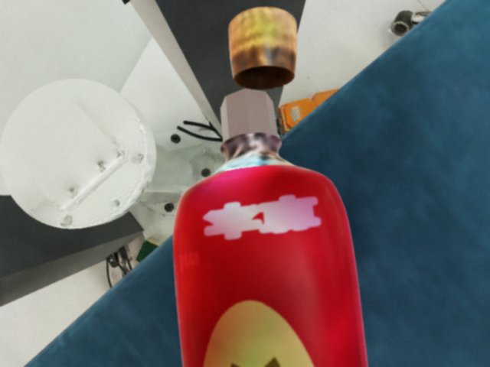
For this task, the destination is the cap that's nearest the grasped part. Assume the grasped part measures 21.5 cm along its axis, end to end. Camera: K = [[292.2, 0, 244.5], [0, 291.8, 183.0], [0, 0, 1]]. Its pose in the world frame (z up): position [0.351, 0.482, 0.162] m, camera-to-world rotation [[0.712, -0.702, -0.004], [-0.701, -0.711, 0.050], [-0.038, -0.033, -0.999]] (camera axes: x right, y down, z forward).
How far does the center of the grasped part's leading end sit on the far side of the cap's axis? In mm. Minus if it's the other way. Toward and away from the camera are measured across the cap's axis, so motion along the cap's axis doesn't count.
5.4
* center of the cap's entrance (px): [263, 78]
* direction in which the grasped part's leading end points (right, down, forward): [-0.09, -0.94, 0.33]
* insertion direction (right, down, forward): [-0.03, -1.00, 0.03]
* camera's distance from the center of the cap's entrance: 14.1 cm
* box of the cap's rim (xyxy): [235, 66, 293, 88]
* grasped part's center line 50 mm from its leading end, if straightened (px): [249, 211]

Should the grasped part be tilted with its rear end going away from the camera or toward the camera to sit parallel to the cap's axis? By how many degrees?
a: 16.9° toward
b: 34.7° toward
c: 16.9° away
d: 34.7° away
c

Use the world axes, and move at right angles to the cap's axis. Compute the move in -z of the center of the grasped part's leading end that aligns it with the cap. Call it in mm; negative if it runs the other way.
-5.5
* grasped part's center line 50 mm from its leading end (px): [257, 207]

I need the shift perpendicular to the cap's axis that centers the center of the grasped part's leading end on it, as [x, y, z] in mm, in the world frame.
[6.1, -5.7, 5.5]
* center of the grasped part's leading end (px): [246, 104]

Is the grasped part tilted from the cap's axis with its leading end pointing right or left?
left

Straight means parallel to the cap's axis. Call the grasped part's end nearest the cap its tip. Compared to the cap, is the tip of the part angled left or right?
Left.
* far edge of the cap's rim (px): [263, 88]

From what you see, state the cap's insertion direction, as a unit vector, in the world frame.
[0.68, 0.73, 0.00]
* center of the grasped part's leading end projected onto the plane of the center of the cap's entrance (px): [245, 83]

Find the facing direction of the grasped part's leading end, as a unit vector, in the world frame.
[0.60, 0.75, -0.29]

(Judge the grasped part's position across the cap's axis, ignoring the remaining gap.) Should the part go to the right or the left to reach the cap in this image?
The right
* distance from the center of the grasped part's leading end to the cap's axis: 10.0 mm
